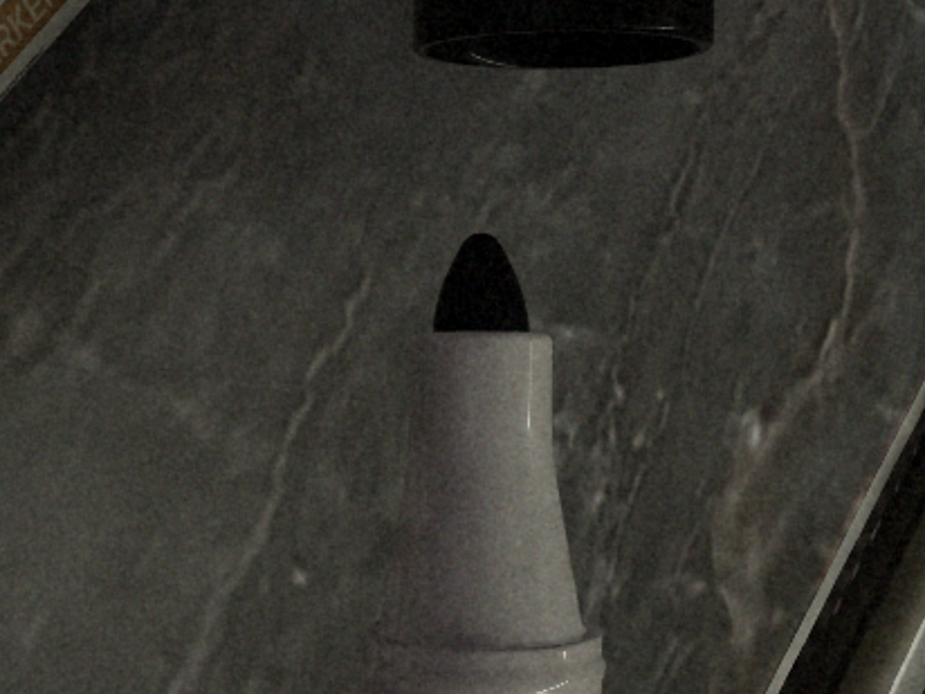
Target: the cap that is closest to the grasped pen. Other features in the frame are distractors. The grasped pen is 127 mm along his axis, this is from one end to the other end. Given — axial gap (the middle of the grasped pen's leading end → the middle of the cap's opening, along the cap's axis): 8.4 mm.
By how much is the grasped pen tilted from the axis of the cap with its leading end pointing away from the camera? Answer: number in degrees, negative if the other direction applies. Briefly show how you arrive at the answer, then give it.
Leading end at (481, 232)
20 mm back along its center line: (480, 643)
If it were straight, that would be at (479, 636)
The difference has a component of 7.2 px towards the camera
At about 4.92 px/mm, that's 7.2 / 4.92 = 1.5 mm
Its rear end leans asin(1.5 / 20) = 4° that way, so its leading end points away from the camera
Answer: 4
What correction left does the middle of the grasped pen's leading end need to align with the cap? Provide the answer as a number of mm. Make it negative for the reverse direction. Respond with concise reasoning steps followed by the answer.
Leading end at (481, 232), cap at (561, 51)
Gap along the axis ≈ 8.4 mm
Pushed straight in, it lands at (481, 52)
Its miss has a component of 79.2 px left
Scale that way ≈ 21.27 px/mm
Offset = 79.2 / 21.27 = 3.7 mm
Answer: -3.7
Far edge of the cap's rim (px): (557, 67)
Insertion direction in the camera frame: [0.00, -0.99, -0.17]
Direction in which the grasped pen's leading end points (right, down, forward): [0.00, -1.00, -0.10]
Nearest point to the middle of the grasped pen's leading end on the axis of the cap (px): (558, 232)
